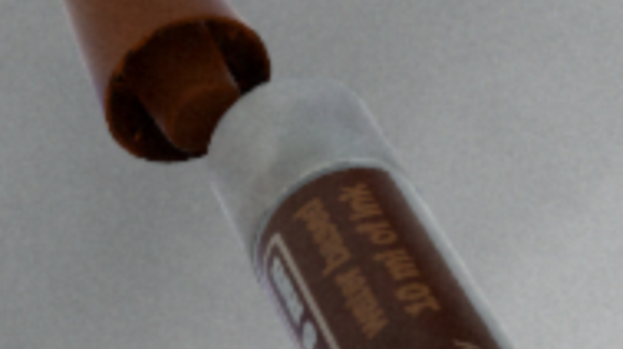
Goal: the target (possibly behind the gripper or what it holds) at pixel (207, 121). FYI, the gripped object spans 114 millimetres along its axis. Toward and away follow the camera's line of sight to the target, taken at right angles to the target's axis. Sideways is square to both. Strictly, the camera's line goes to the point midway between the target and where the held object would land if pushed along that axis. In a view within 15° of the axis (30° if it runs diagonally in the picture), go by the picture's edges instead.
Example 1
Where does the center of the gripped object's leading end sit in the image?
[288, 147]

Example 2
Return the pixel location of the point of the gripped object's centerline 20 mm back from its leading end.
[353, 260]

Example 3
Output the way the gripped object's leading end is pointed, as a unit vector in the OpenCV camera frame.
[-0.29, -0.45, 0.85]

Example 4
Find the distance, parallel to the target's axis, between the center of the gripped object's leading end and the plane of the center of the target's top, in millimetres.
3.1 mm

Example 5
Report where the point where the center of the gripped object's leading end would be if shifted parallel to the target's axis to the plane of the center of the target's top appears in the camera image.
[277, 129]

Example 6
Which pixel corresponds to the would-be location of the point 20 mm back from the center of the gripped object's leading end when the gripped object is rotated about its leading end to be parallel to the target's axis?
[368, 269]

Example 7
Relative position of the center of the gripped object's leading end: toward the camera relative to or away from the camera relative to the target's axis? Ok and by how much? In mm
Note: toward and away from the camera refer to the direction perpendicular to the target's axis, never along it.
6.2 mm away

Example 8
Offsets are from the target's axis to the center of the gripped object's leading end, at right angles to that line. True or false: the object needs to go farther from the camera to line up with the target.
False

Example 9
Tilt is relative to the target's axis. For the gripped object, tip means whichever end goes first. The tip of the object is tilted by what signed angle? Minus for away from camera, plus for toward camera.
-6°

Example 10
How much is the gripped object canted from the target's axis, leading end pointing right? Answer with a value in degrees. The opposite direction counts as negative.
2

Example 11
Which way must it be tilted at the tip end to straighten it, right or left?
left

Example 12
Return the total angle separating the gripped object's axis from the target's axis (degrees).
6
